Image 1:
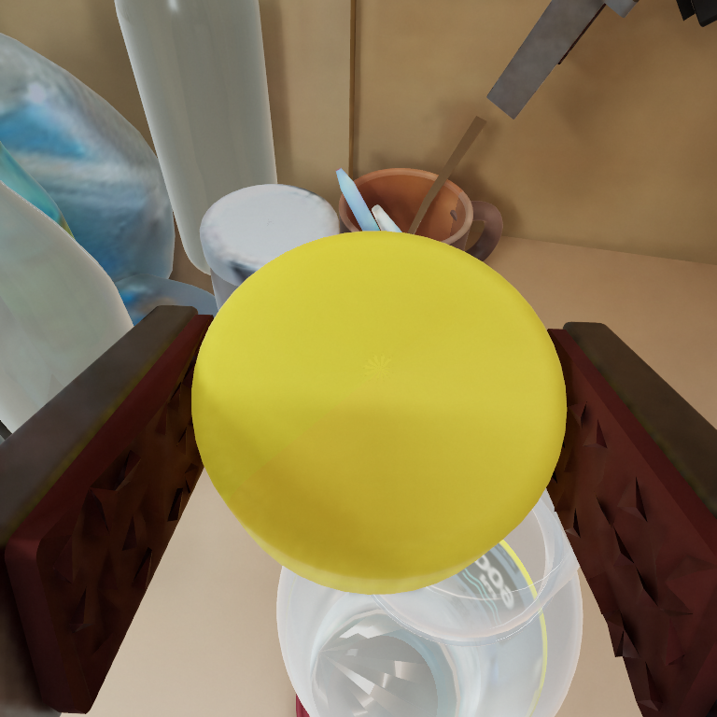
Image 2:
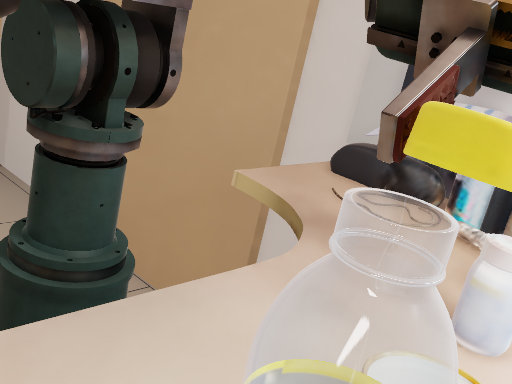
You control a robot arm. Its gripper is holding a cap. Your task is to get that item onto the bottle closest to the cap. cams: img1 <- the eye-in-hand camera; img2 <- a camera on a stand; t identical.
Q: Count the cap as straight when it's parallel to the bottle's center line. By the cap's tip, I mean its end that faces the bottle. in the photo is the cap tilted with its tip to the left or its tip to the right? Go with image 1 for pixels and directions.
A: left
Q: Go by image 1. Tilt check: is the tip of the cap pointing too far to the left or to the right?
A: left
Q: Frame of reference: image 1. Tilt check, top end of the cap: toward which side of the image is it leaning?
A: Right
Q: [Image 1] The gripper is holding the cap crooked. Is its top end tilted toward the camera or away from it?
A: toward
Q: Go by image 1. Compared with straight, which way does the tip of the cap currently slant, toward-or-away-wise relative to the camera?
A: Away from the camera
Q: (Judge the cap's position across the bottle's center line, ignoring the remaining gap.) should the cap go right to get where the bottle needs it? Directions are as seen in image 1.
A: yes
